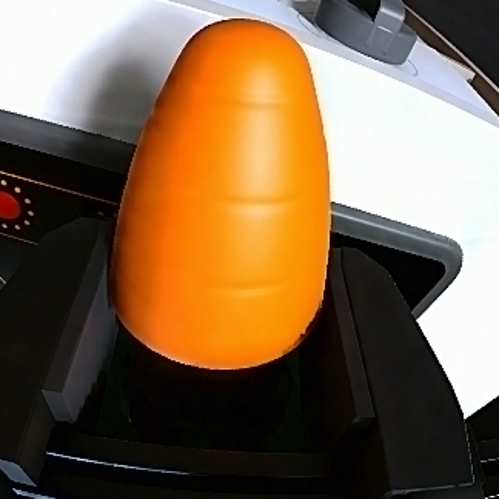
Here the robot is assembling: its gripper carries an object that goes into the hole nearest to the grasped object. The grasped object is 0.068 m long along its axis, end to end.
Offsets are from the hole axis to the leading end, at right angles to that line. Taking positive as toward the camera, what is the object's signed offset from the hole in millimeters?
-2.5 mm

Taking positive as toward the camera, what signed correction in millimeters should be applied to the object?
+2.5 mm

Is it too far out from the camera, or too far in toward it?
Too far out from the camera, 2.5 mm.

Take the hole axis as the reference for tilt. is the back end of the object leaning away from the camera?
yes

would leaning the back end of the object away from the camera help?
no

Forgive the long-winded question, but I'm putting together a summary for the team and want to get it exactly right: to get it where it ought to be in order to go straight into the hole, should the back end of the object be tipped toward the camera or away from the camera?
Toward

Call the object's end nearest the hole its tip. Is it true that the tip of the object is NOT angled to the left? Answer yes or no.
no

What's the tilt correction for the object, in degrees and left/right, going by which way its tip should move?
4° right
